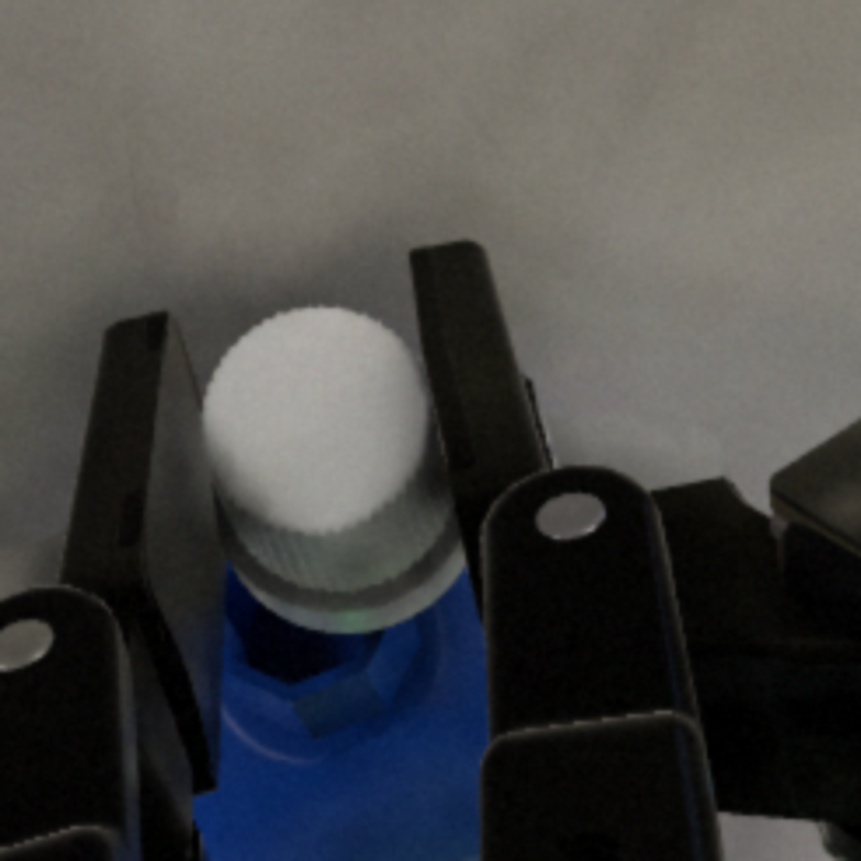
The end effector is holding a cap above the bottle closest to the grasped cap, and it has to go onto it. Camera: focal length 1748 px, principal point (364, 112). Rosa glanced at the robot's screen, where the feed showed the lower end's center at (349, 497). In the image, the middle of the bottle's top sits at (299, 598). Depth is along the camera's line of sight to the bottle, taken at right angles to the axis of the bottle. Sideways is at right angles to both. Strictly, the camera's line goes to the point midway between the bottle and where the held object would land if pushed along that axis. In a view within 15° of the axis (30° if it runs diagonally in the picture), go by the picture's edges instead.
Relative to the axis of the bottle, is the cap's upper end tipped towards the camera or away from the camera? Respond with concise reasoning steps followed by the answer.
Lower end at (349, 497)
20 mm back along its center line: (315, 426)
If it were straight, that would be at (302, 394)
The difference has a component of 32.9 px towards the camera
At about 10.38 px/mm, that's 32.9 / 10.38 = 3.2 mm
Its upper end leans asin(3.2 / 20) = 9° that way, so its lower end points away from the camera
Final answer: towards
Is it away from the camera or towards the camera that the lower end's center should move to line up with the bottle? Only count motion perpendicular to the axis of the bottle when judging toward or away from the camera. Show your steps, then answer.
Lower end at (349, 497), bottle at (299, 598)
Gap along the axis ≈ 11.2 mm
Pushed straight on, it lands at (371, 546)
Its miss has a component of 11.2 px away from the camera
Scale that way ≈ 9.47 px/mm
Offset = 11.2 / 9.47 = 1.2 mm
Final answer: towards
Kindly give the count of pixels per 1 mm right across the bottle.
10.5
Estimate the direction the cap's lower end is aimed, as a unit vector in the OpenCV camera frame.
[0.13, 0.48, 0.87]
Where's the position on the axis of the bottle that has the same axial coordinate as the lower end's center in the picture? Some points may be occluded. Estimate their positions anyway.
(273, 551)
